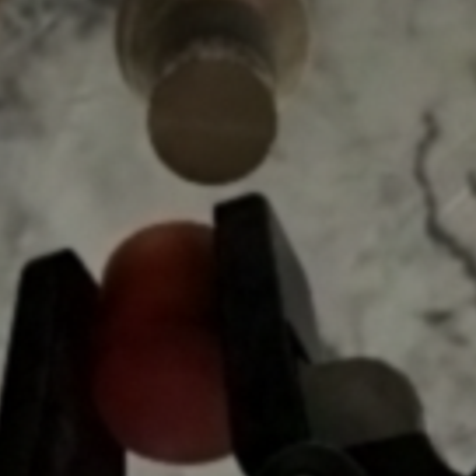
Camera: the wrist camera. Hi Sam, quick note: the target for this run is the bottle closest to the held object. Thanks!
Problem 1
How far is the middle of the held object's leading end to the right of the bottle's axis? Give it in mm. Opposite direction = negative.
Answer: -3.1
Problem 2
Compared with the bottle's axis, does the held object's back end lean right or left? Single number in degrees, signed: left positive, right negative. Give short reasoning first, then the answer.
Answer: Leading end at (185, 292)
10 mm back along its center line: (180, 342)
If it were straight, that would be at (183, 324)
The difference has a component of 2.0 px left
At about 7.37 px/mm, that's 2.0 / 7.37 = 0.3 mm
Its back end leans asin(0.3 / 10) = 2° that way, so its leading end points right
Answer: +2
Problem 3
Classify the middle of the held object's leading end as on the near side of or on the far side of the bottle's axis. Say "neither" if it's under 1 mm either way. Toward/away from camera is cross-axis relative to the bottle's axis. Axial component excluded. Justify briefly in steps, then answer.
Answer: Leading end at (185, 292), bottle at (212, 122)
Gap along the axis ≈ 17.8 mm
Pushed straight on, it lands at (188, 244)
Its miss has a component of 122.8 px to the far side
Scale that way ≈ 5.95 px/mm
Offset = 122.8 / 5.95 = 20.6 mm
Answer: far side
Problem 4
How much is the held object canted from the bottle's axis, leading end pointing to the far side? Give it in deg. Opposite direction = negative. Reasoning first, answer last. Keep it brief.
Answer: If it were straight, the held object would be seen about 25° from end-on
It's seen about 40° from end-on
Its back end leans 40 - 25 = 15° to the far side, so its leading end points to the near side
Answer: -15
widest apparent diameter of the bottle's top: 131 px
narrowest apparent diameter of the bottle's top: 126 px
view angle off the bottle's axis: 15 deg
